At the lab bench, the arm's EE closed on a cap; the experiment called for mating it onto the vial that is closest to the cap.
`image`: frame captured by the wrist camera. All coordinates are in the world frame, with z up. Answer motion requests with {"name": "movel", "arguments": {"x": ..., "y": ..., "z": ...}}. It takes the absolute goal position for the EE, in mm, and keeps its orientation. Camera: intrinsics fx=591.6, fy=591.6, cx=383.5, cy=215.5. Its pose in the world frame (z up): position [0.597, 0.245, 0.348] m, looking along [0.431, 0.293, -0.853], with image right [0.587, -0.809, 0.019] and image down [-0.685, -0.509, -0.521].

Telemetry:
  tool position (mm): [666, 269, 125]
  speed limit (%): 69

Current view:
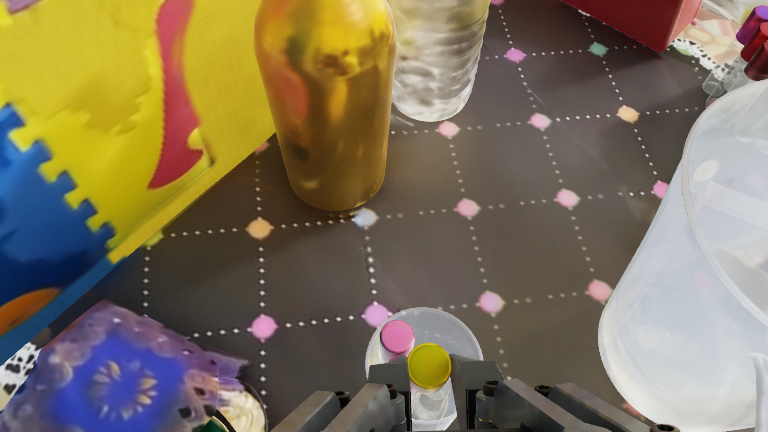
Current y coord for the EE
269
